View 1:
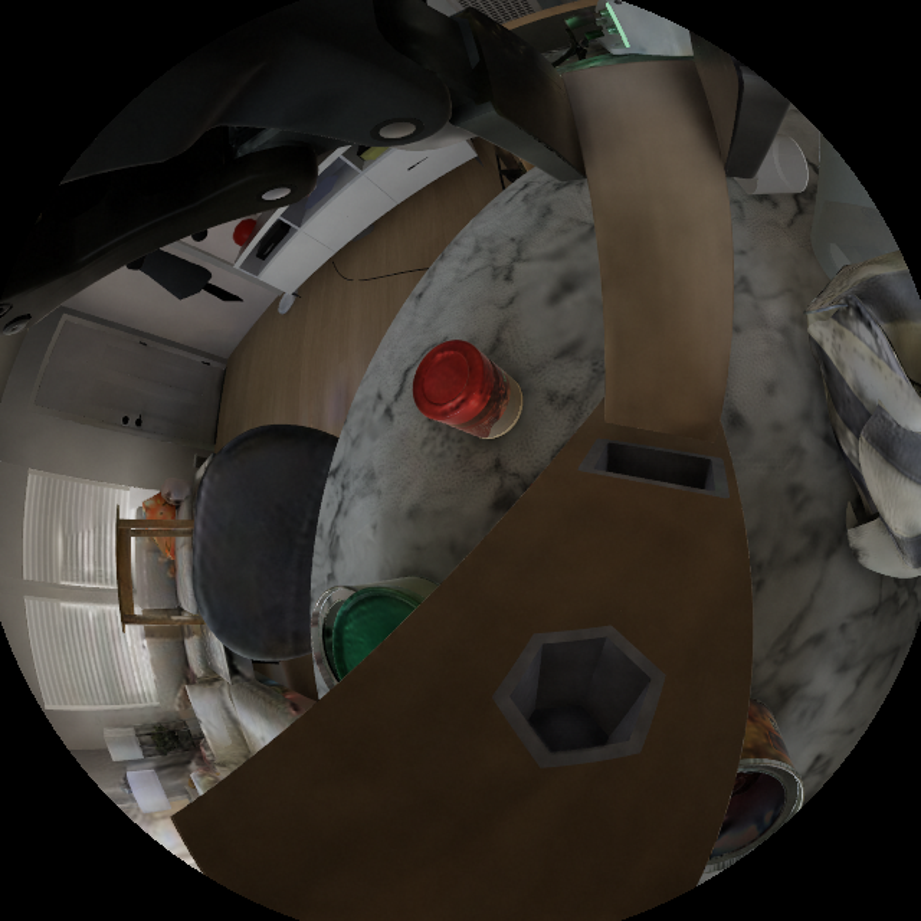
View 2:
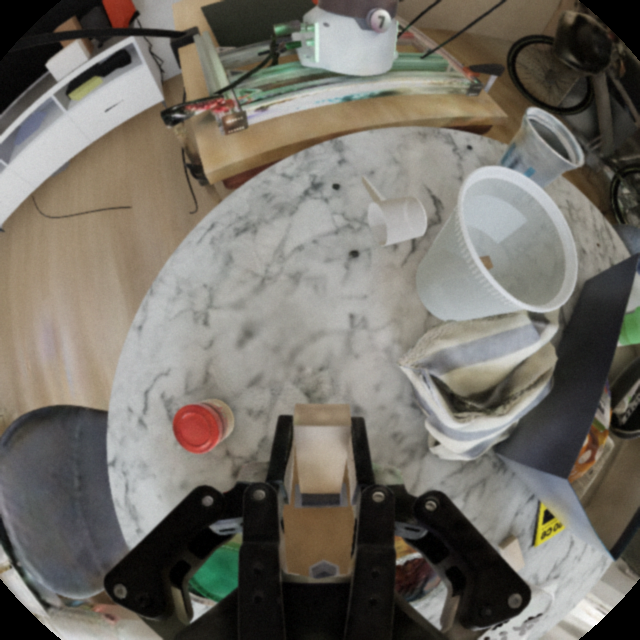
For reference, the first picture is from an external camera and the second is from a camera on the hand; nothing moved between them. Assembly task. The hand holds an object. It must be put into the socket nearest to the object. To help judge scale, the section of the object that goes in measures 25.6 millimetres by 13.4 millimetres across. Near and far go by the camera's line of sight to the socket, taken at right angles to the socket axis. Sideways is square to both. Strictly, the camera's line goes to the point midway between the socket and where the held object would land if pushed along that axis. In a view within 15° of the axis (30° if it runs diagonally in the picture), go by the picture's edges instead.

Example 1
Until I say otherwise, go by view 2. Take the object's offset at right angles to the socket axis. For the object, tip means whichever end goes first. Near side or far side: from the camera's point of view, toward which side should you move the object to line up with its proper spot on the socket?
Near side

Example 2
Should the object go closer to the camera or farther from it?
Closer

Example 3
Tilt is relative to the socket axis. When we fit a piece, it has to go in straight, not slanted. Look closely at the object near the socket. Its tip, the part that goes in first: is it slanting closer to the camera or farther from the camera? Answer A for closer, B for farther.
B

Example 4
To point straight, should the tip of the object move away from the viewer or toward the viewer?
toward
